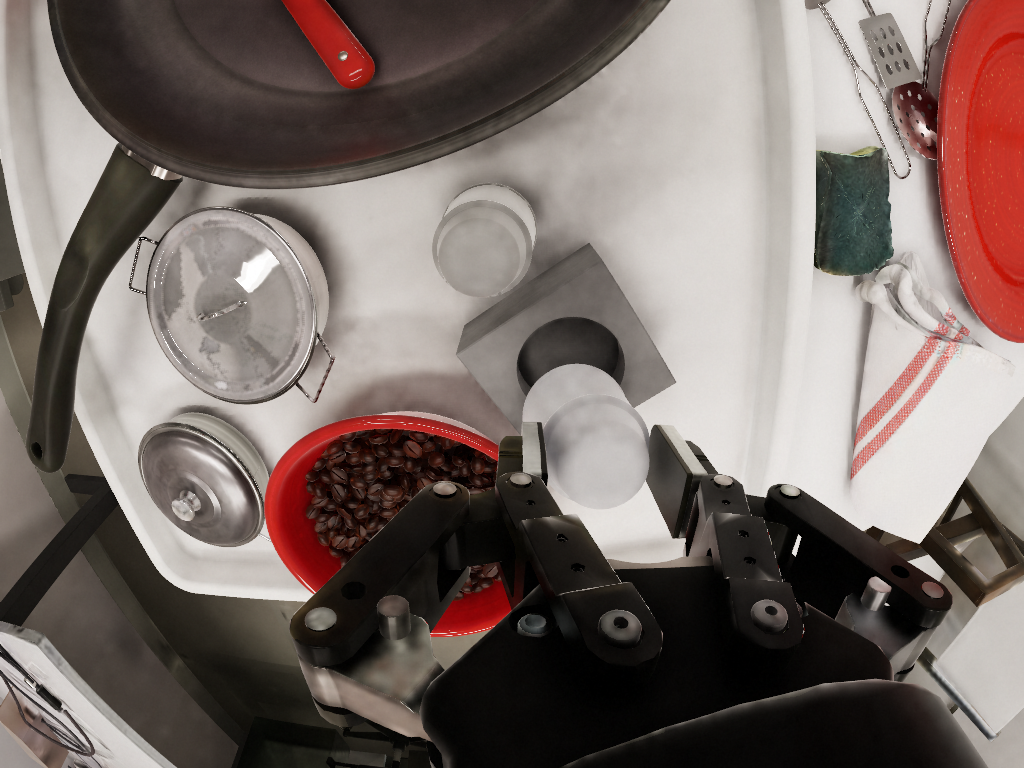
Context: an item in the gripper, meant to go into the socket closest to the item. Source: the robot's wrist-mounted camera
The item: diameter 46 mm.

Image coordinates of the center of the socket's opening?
(571, 368)
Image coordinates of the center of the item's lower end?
(575, 416)
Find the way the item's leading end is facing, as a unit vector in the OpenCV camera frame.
[-0.01, -0.17, 0.99]
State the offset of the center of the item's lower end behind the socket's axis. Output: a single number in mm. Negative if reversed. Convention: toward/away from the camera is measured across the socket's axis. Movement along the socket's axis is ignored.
+16.2
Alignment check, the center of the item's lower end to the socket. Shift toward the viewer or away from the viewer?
Toward
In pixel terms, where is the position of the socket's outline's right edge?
(624, 357)
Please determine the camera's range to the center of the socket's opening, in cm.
22.7 cm
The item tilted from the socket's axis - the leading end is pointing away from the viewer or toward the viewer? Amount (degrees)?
Away, 15°
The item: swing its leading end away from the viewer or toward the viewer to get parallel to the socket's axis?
Toward
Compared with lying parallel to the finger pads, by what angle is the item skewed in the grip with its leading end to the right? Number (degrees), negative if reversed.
0
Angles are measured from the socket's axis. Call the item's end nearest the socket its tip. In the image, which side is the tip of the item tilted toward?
Left
